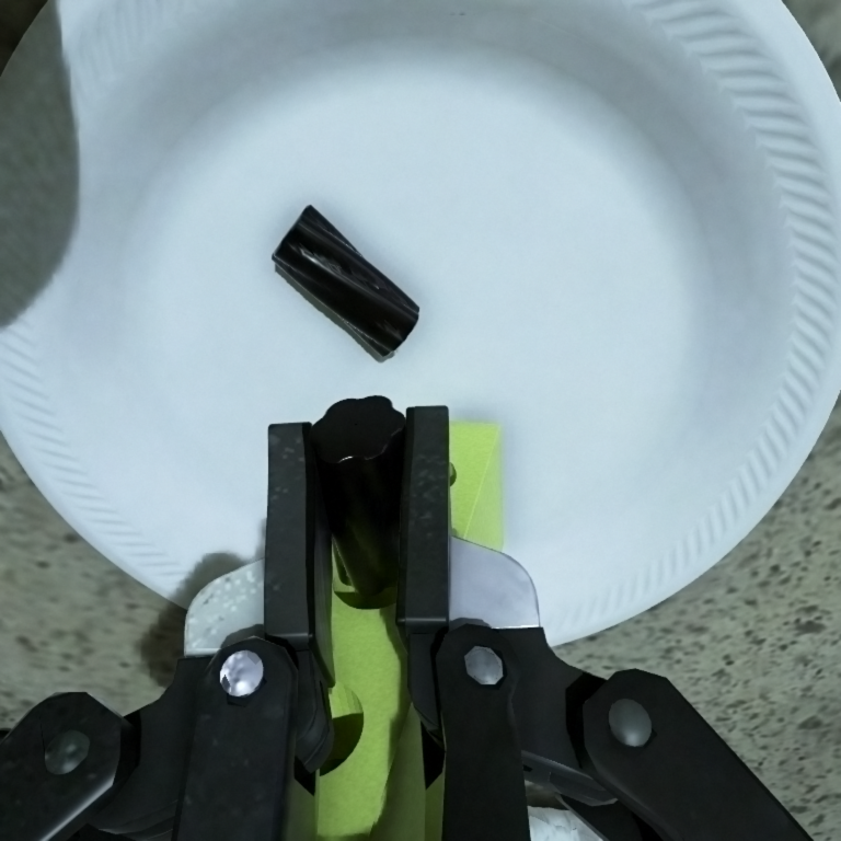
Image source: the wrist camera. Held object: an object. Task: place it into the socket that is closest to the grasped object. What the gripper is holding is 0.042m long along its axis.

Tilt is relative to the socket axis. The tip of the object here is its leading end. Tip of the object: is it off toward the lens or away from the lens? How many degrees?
Away from the lens, 13°
